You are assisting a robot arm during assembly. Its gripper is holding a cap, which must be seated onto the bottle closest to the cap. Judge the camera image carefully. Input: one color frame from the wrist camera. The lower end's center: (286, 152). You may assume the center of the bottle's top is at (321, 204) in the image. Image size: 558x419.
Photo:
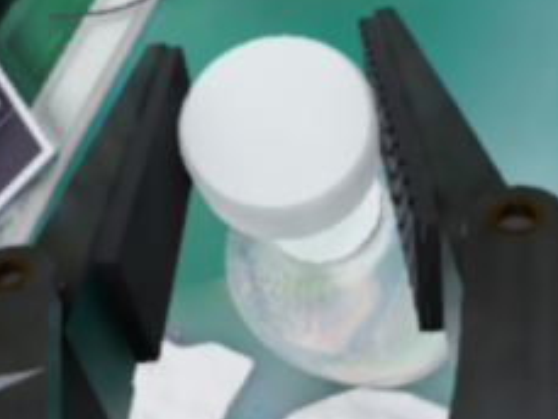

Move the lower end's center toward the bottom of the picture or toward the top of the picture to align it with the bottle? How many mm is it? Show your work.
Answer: Lower end at (286, 152), bottle at (321, 204)
Gap along the axis ≈ 46.4 mm
Pushed straight on, it lands at (334, 212)
Its miss has a component of 8.7 px toward the bottom of the picture
Scale that way ≈ 3.75 px/mm
Offset = 8.7 / 3.75 = 2.3 mm
Answer: up, 2.3 mm
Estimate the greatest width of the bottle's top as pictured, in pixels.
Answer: 119 px
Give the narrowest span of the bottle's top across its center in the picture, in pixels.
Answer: 109 px
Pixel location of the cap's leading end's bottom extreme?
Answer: (289, 242)
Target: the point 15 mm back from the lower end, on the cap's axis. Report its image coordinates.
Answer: (276, 122)
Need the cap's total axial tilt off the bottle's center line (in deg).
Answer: 8°
